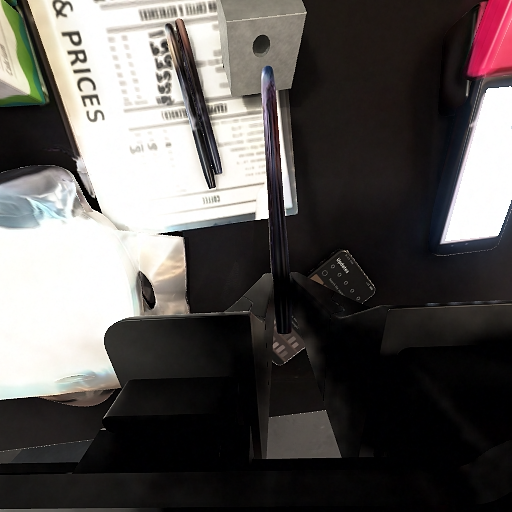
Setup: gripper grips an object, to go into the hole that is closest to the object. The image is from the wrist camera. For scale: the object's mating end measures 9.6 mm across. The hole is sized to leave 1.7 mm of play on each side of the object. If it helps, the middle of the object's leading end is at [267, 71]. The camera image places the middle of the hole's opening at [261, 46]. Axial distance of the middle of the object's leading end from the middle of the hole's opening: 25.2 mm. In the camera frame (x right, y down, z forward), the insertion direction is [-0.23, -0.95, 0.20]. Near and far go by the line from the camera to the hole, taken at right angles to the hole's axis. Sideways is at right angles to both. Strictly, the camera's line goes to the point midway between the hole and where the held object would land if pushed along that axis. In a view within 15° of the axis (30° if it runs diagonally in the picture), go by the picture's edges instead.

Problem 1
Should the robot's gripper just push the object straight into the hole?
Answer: Not yet. Swing the object's back end 11° to the right, pivoting on its leading end. Move the object 3 mm further from the camera. Then guide it straight in.
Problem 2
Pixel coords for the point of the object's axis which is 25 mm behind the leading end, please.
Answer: [269, 103]
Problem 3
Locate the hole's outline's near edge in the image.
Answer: [258, 36]
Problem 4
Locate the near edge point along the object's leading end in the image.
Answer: [265, 65]
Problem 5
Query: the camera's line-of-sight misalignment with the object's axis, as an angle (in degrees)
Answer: 38°
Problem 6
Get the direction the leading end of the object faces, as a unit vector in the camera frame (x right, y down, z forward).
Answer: [-0.04, -0.99, 0.17]
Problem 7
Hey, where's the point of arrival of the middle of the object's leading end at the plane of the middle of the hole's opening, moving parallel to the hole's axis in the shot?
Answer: [258, 43]
